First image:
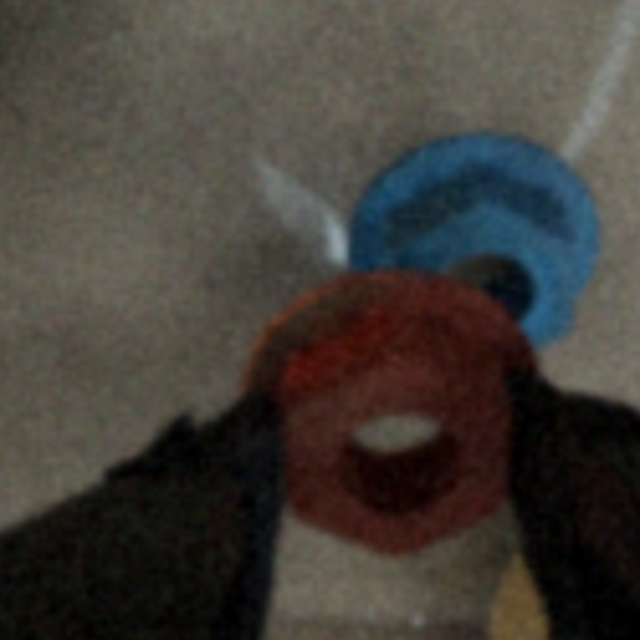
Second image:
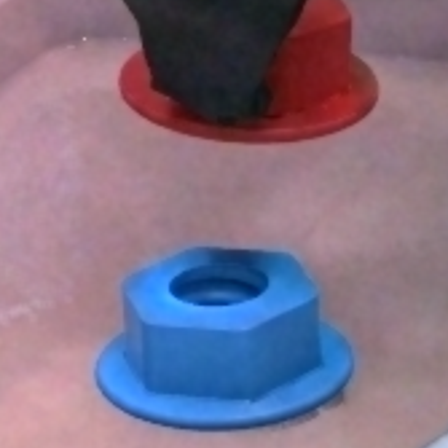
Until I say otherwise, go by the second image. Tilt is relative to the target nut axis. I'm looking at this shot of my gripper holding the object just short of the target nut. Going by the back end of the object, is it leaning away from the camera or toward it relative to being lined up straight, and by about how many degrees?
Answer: Toward the camera, 2°
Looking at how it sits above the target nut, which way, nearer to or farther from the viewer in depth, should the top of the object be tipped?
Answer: Away from the viewer
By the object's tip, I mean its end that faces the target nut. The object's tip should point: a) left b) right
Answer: b
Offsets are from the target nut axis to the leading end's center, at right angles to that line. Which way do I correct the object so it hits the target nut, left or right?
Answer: left
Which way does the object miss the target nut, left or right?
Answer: right
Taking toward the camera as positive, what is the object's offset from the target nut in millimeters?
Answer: -12.2 mm
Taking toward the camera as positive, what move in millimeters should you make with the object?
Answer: 12.2 mm
